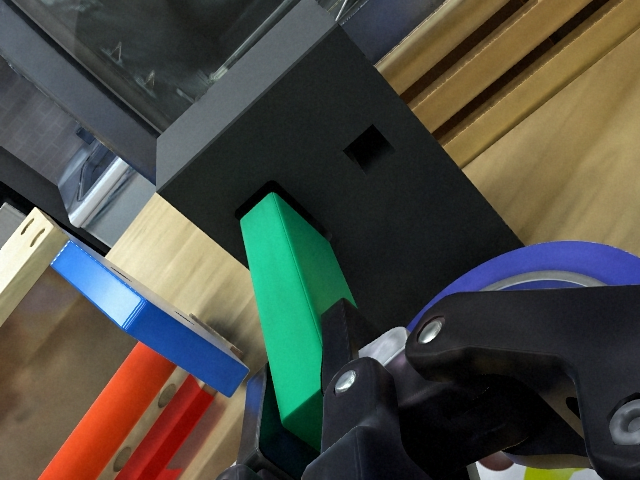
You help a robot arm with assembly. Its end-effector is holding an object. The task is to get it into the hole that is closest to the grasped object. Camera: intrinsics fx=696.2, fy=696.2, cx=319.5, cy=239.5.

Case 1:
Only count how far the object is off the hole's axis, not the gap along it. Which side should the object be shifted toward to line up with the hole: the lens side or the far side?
the far side
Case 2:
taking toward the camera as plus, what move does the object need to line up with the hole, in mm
-1.9 mm
